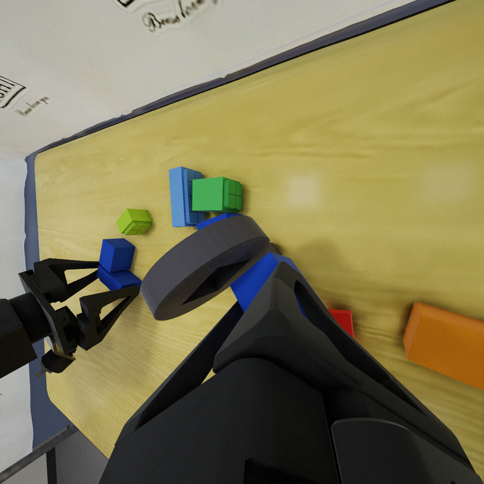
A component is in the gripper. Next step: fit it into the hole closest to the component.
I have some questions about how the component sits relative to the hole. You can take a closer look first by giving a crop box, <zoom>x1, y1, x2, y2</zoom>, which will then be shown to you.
<zoom>120, 160, 330, 370</zoom>
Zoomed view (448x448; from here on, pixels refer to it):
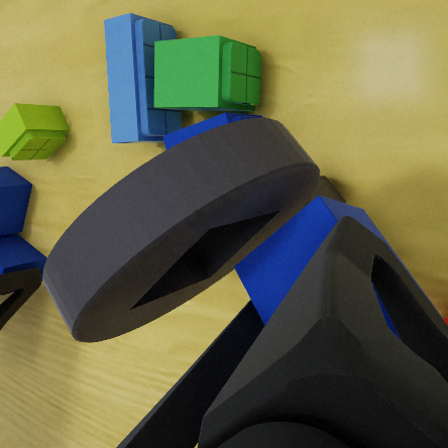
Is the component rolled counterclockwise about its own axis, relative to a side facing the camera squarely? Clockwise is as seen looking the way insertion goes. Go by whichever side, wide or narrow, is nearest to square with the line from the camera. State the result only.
Yes
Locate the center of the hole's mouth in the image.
(209, 257)
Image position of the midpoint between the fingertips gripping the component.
(317, 271)
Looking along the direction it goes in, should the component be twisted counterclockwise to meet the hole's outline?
Yes.
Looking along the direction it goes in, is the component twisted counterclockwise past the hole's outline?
No.
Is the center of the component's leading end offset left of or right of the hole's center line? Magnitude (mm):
Right, 25.4 mm
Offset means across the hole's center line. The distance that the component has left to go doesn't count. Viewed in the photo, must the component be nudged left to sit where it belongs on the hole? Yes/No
Yes
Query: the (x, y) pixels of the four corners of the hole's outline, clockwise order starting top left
(207, 229), (280, 210), (210, 277), (129, 310)
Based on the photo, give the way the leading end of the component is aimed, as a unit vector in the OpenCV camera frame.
[-0.47, -0.75, 0.46]
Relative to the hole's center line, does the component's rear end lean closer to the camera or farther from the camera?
Closer
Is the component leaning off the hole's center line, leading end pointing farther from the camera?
Yes
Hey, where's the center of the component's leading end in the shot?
(302, 236)
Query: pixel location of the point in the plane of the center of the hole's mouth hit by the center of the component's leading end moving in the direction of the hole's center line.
(279, 206)
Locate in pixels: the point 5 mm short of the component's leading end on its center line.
(311, 250)
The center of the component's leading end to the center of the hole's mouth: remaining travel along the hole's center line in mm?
11.1 mm
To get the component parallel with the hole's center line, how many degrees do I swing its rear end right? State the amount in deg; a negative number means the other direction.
5.8
